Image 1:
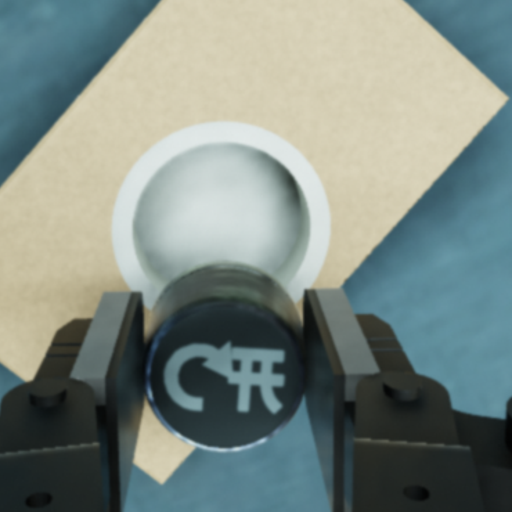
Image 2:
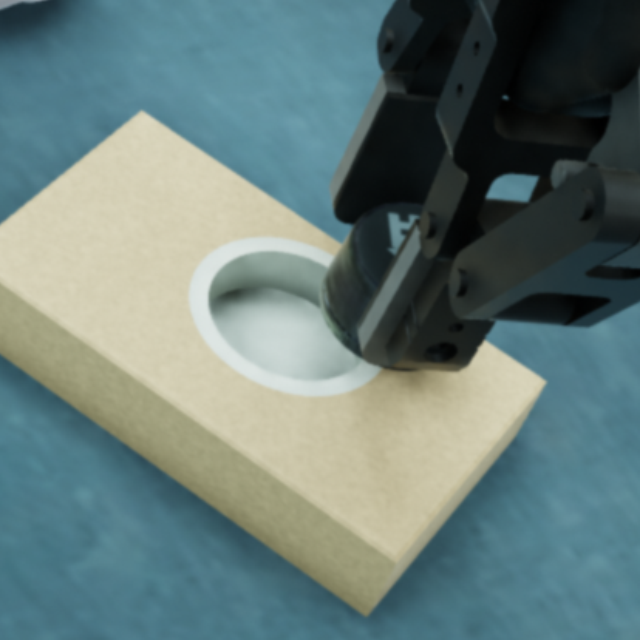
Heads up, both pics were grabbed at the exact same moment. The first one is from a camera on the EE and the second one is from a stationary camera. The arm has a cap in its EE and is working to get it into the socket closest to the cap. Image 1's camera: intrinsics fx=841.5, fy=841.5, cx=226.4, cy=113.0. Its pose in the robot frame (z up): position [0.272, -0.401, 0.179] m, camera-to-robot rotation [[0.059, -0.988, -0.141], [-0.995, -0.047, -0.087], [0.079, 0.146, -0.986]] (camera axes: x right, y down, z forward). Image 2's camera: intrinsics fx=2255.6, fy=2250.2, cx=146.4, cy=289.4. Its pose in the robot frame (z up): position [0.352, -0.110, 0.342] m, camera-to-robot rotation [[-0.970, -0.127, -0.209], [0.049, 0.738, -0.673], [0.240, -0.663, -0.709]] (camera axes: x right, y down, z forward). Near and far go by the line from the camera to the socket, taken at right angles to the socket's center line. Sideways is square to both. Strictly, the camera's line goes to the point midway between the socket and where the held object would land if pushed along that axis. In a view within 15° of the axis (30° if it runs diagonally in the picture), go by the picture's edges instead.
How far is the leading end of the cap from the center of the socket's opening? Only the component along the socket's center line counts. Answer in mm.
3 mm
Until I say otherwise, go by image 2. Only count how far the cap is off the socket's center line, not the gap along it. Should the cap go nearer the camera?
Yes
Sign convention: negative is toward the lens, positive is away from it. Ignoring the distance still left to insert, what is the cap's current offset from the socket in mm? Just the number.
10
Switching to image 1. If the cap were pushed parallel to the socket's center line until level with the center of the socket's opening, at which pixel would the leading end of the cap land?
(223, 328)
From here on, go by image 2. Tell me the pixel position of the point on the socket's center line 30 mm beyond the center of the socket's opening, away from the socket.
(334, 213)
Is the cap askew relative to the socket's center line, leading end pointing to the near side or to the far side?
far side
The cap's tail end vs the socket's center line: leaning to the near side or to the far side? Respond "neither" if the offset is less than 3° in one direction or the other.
near side
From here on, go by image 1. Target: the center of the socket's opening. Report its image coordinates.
(222, 229)
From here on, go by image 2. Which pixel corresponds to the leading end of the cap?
(389, 311)
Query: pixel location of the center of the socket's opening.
(291, 314)
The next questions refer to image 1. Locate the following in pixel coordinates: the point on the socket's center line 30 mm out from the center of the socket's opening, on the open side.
(235, 282)
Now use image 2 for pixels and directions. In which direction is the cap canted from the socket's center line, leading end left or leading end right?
left
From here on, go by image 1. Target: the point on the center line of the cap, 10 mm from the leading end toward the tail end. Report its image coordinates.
(224, 356)
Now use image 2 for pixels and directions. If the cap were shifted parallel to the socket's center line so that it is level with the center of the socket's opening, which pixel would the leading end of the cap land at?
(384, 321)
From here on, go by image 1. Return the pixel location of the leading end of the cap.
(224, 334)
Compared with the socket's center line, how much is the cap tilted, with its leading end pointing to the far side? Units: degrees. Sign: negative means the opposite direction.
1
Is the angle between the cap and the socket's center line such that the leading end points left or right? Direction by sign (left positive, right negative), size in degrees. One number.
-5
